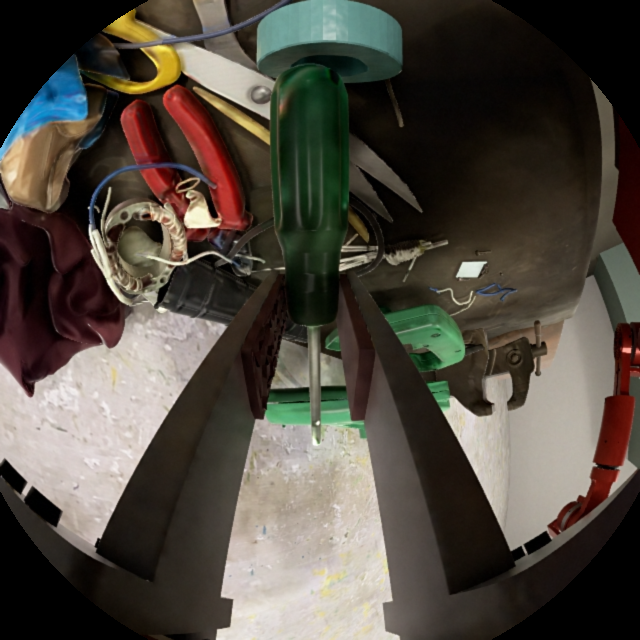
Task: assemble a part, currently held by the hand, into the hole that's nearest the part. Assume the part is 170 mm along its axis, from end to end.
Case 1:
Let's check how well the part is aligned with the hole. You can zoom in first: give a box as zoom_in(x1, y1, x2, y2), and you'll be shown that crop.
zoom_in(90, 10, 430, 350)
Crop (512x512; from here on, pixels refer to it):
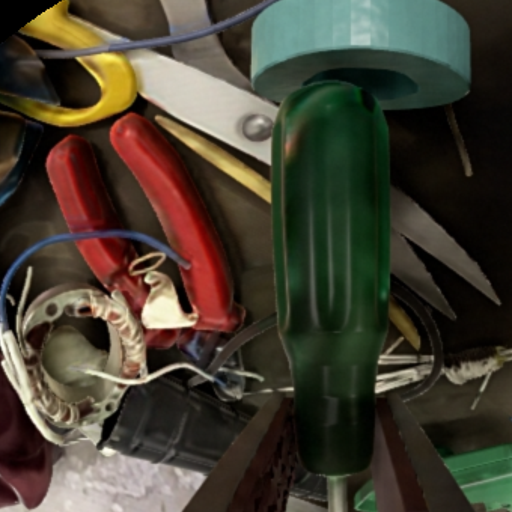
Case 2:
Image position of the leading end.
(330, 92)
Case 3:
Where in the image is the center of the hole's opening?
(360, 86)
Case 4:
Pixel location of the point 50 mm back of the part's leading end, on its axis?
(332, 273)
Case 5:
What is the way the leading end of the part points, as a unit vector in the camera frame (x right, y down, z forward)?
[-0.01, -0.93, -0.38]
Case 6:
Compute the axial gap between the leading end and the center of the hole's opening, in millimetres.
5.3 mm
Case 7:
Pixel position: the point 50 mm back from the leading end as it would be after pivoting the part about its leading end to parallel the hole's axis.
(330, 272)
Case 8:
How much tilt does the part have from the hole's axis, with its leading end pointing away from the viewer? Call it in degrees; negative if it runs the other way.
+17
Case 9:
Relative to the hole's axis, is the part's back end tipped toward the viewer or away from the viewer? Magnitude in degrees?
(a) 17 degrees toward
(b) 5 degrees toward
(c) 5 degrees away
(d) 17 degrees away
a
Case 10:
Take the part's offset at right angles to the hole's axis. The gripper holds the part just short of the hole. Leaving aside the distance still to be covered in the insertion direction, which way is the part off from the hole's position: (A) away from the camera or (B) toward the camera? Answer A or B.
B
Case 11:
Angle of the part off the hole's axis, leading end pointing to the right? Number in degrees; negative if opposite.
-1
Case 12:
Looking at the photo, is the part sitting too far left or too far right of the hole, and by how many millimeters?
Too far left, 7.7 mm
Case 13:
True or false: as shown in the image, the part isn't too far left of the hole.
False
